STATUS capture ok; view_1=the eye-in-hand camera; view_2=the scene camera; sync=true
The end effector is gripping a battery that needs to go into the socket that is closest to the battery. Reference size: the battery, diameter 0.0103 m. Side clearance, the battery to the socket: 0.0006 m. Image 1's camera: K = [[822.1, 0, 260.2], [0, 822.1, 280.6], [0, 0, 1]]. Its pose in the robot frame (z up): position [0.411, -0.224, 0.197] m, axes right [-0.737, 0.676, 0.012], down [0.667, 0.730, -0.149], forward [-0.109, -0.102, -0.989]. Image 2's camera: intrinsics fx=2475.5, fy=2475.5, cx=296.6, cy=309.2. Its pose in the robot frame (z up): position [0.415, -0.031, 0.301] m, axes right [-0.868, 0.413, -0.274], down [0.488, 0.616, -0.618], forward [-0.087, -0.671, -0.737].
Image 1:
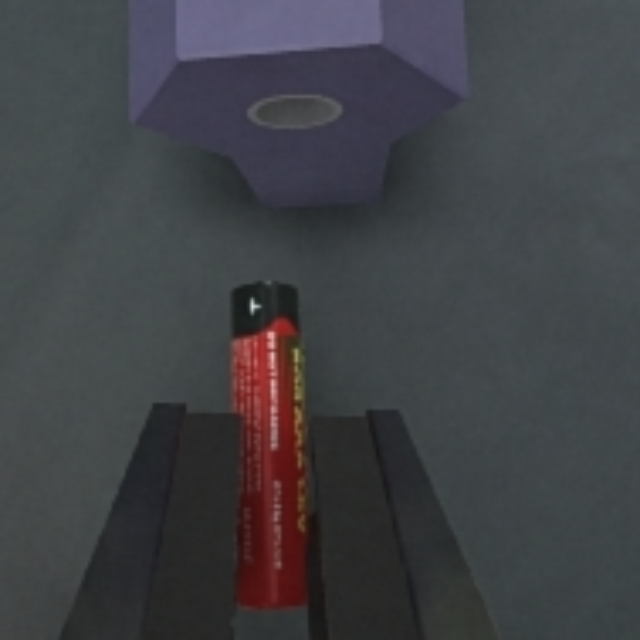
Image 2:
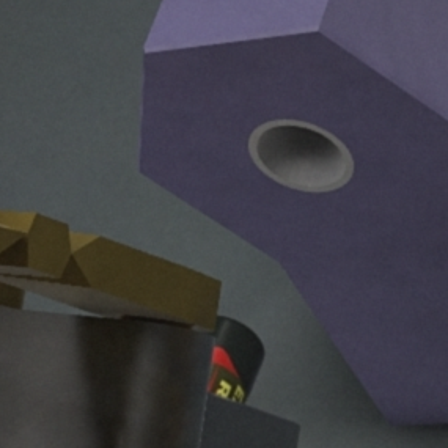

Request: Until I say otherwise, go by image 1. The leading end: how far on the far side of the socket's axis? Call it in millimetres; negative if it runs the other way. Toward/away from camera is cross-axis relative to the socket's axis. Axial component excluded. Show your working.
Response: Image 1: leading end at (264, 283), socket at (294, 112)
Image 2: leading end at (228, 335), socket at (300, 156)
Let g be the gap along the axis, d the offset away from image 1's camera, and s the offset to the right in image 1
s ≈ -5.1 mm
In image 1 it looks 24.3 mm out along the axis: 0.94 g + 0.34 d + 0.01 s = 24.3
In image 2 it looks -1.3 mm across the axis (right is positive): 0.51 d + 0.86 s = -1.3
Solving: g = 23.7 mm, d = 6.1 mm
Answer: 6.1
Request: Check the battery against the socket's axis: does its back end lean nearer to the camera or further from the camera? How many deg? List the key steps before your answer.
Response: If it were straight, the battery would be seen about 82° from end-on
It's seen about 76° from end-on
Its back end leans 82 - 76 = 6° nearer to the camera, so its leading end points further from the camera
Answer: nearer, 6 deg
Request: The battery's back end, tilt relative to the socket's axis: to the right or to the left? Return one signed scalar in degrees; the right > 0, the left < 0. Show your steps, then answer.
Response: Leading end at (264, 283)
30 mm back along its center line: (270, 494)
If it were straight, that would be at (270, 493)
The difference has a component of 0.1 px to the right
At about 7.16 px/mm, that's 0.1 / 7.16 = 0.0 mm
Its back end leans asin(0.0 / 30) = 0° that way
Answer: 0
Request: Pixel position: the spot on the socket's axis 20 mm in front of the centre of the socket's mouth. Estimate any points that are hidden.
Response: (299, 249)
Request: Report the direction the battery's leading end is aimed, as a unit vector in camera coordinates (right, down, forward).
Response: [-0.02, -0.97, 0.24]
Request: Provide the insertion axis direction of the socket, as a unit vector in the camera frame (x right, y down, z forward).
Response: [-0.03, -0.99, 0.15]
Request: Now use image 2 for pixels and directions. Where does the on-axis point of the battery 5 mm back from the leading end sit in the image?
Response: (216, 365)
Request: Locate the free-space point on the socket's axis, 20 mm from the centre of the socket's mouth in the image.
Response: (258, 280)
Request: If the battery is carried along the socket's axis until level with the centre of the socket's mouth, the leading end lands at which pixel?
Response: (279, 188)
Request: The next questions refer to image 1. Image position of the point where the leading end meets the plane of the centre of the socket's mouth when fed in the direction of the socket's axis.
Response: (260, 127)
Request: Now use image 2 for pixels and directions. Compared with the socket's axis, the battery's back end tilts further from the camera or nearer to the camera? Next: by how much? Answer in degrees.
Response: nearer, 5 deg
